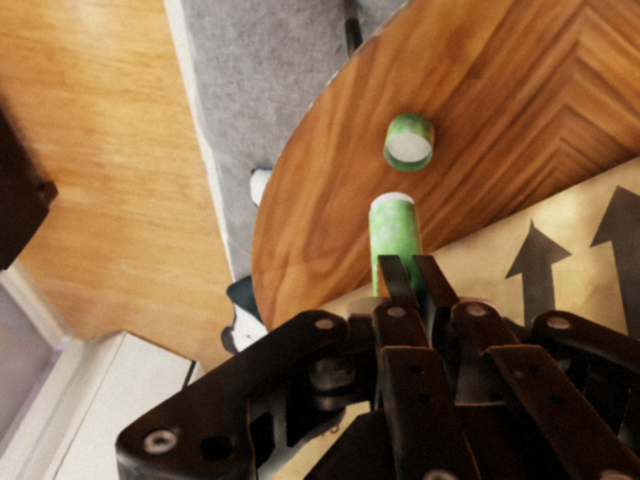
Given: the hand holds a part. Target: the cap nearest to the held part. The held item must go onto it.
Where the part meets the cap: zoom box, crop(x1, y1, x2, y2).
crop(310, 100, 480, 270)
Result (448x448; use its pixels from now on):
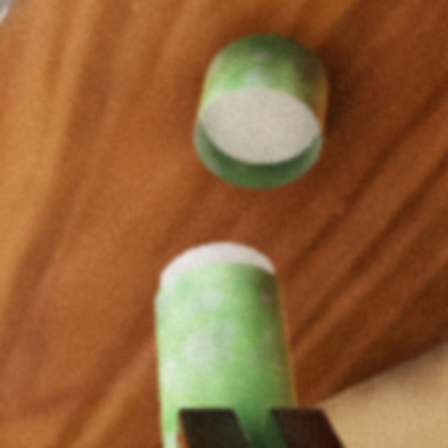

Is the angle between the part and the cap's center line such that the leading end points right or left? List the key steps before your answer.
Leading end at (216, 272)
20 mm back along its center line: (228, 393)
If it were straight, that would be at (197, 376)
The difference has a component of 33.1 px right
At about 7.51 px/mm, that's 33.1 / 7.51 = 4.4 mm
Its rear end leans asin(4.4 / 20) = 13° that way, so its leading end points left
Answer: Left

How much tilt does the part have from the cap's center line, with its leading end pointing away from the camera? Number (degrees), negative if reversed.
-10

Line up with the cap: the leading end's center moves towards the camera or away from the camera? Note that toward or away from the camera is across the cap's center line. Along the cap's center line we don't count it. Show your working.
Leading end at (216, 272), cap at (260, 119)
Gap along the axis ≈ 20.1 mm
Pushed straight on, it lands at (232, 181)
Its miss has a component of 64.8 px away from the camera
Scale that way ≈ 5.27 px/mm
Offset = 64.8 / 5.27 = 12.3 mm
Answer: Towards

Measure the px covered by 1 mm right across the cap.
6.9

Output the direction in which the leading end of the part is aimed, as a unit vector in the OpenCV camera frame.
[-0.01, -0.86, 0.51]

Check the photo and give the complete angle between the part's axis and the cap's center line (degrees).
16°

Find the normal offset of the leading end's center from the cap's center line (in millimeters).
12.6 mm
